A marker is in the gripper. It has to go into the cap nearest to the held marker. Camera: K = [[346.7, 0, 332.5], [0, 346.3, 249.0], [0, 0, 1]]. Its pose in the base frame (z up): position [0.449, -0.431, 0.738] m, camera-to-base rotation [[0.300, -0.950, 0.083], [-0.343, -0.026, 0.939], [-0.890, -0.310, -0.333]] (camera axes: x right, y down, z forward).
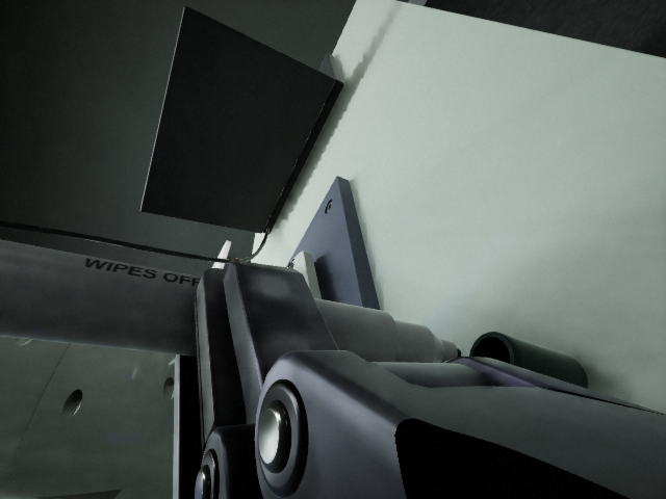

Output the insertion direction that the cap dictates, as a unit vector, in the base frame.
[0.00, 0.00, -1.00]
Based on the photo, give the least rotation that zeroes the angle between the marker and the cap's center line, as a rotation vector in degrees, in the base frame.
[-4, 5, 0]
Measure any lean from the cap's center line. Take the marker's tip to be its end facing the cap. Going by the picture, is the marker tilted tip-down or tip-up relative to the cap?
tip-up
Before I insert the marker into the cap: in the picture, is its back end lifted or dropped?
Dropped
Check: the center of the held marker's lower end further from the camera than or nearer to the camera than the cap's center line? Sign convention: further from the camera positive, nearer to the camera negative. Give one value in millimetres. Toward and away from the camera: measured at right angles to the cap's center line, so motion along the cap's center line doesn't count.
6
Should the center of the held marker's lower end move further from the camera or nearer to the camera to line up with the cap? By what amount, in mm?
6 mm nearer
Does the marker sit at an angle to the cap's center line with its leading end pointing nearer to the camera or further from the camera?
Further
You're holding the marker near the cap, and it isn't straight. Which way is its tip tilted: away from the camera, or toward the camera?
away
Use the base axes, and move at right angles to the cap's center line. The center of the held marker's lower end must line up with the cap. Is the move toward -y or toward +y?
-y
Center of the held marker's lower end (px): [459, 354]
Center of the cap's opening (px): [490, 359]
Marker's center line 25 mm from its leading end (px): [393, 344]
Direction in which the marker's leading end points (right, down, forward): [0.89, 0.23, 0.40]
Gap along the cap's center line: 7 mm
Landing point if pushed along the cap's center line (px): [474, 358]
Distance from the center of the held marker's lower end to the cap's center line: 6 mm
